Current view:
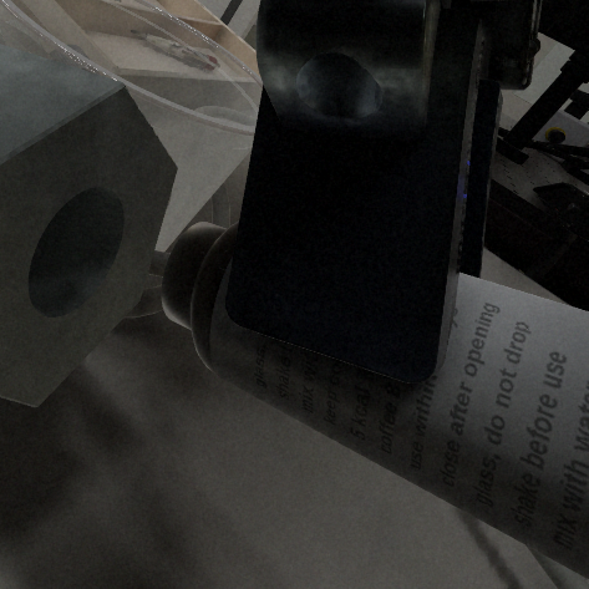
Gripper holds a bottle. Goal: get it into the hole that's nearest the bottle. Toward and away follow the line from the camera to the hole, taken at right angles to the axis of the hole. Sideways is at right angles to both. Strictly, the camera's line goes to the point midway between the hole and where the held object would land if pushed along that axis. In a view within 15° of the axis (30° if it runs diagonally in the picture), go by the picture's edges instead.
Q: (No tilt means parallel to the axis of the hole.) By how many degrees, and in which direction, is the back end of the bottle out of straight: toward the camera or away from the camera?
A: 6.8°, toward the camera
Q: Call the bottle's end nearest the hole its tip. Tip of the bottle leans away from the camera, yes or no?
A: Yes
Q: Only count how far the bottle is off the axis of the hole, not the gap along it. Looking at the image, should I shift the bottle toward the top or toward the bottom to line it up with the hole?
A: Shift it toward the bottom of the image.
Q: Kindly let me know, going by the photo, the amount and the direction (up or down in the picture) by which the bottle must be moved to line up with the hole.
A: Down, 6.0 mm
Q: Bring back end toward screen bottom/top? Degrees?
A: Toward screen bottom, 4.0°
